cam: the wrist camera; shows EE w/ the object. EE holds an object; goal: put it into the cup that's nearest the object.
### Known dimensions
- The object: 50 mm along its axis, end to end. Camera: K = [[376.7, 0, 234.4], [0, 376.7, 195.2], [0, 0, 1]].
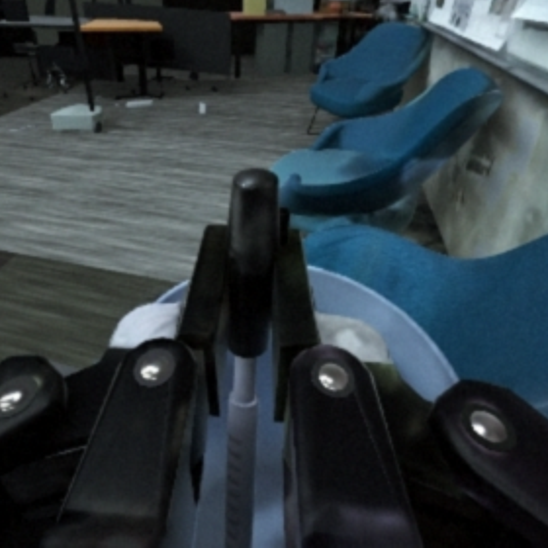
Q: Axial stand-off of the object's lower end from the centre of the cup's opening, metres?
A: 0.0025 m
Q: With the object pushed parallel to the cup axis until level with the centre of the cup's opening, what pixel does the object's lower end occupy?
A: [247, 345]
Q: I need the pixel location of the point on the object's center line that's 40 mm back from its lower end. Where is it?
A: [253, 215]
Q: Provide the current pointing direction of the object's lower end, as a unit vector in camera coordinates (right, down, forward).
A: [-0.02, 0.87, 0.49]
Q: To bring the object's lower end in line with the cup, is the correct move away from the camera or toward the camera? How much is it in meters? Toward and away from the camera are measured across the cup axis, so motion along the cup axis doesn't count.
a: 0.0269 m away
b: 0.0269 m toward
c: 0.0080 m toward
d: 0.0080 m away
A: c
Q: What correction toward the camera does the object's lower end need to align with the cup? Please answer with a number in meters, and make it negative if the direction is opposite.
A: 0.0080
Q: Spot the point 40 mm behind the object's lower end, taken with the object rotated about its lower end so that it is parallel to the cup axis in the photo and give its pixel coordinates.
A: [250, 216]
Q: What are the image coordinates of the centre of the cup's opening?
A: [281, 375]
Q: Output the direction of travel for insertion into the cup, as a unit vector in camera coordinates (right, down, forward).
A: [0.00, 0.87, 0.50]
